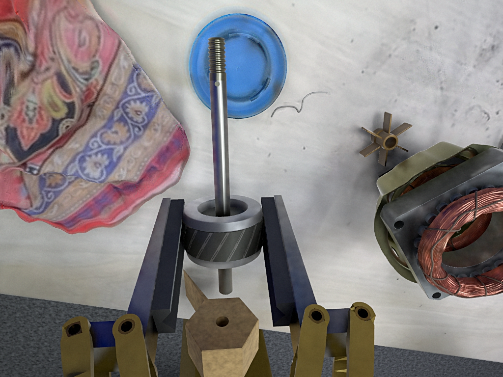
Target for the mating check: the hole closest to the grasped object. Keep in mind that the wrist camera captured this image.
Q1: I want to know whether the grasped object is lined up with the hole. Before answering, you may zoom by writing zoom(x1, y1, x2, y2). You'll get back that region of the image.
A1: zoom(170, 230, 300, 360)
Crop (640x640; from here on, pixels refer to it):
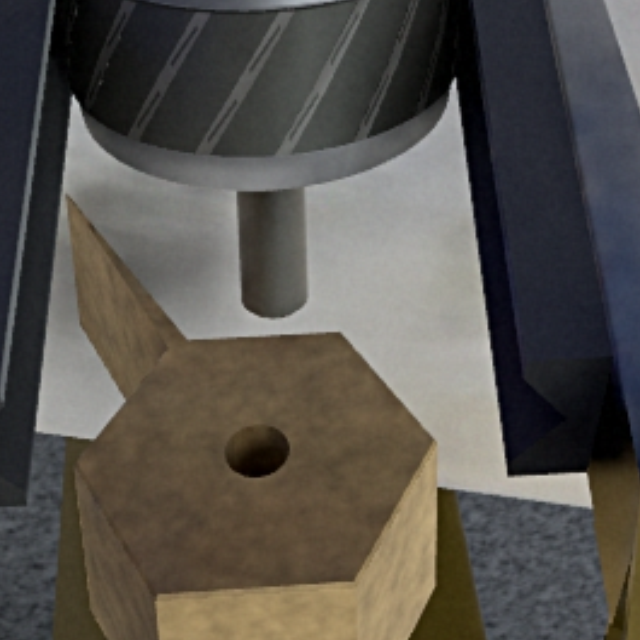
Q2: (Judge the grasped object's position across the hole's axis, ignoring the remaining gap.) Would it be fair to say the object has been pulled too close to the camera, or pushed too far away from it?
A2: pulled
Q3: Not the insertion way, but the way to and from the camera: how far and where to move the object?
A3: 9.0 mm farther from the camera
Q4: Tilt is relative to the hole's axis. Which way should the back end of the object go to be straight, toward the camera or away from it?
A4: Toward the camera, by 8°.
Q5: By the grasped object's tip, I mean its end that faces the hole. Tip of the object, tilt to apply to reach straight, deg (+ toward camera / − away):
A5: -8°
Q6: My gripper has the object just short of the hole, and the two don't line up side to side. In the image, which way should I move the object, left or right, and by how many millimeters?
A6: Left, 3.1 mm
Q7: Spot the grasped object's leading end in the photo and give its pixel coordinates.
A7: [275, 301]
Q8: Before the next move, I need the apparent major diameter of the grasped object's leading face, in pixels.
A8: 68
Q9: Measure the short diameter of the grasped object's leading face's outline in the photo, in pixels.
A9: 41
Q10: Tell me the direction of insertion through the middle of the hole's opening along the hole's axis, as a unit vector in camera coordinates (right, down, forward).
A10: [0.00, 0.90, 0.43]
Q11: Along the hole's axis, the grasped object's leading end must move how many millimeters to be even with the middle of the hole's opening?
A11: 34.7 mm
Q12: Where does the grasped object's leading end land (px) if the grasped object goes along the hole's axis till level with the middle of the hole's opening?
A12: [282, 503]
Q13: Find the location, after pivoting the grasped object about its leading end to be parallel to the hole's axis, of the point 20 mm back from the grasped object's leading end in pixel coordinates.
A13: [270, 169]
